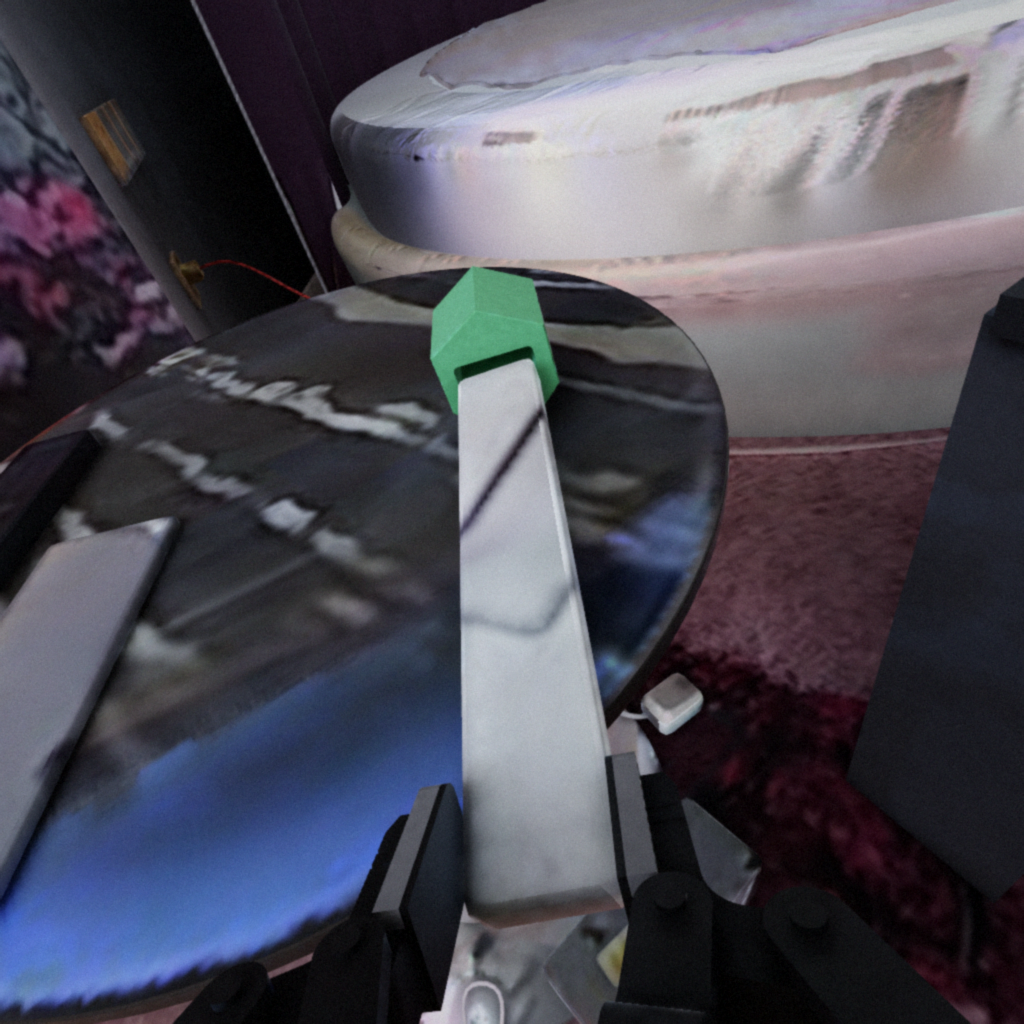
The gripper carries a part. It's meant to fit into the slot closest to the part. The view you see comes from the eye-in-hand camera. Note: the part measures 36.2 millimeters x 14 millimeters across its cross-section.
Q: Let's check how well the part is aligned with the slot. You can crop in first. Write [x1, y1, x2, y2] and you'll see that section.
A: [290, 280, 630, 620]
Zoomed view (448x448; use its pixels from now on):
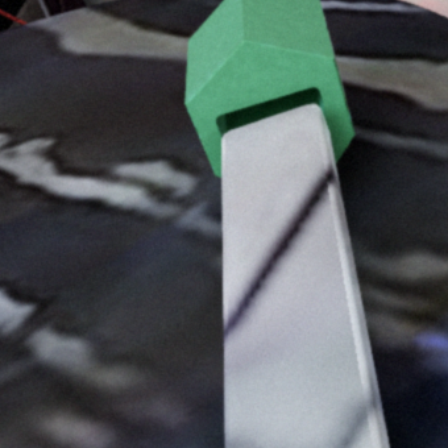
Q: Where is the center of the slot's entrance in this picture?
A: (272, 120)
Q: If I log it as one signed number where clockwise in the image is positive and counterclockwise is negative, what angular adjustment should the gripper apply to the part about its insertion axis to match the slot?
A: 2°
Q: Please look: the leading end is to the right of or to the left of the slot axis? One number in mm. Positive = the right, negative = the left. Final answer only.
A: 1
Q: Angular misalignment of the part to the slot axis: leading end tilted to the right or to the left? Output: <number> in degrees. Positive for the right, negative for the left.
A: 0
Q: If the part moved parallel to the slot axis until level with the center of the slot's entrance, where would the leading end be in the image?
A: (274, 127)
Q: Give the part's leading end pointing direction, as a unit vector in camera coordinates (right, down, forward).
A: [-0.07, -0.69, 0.72]
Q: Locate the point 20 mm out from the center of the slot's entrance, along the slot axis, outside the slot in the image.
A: (275, 150)
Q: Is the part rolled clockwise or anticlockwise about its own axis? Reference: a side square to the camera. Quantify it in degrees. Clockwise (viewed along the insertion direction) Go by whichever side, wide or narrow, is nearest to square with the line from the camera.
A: 15 degrees anticlockwise
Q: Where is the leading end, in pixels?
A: (274, 131)
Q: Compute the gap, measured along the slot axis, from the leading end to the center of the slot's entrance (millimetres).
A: 3
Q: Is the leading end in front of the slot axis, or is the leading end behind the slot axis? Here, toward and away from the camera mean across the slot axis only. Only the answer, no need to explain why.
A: behind
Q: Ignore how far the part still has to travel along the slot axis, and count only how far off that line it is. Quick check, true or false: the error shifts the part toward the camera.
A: False
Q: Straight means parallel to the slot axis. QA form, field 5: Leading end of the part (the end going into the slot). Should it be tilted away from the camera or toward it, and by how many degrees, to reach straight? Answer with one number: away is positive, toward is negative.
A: 2°
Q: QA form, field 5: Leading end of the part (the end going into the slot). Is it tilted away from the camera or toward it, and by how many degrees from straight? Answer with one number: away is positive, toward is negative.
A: -2°
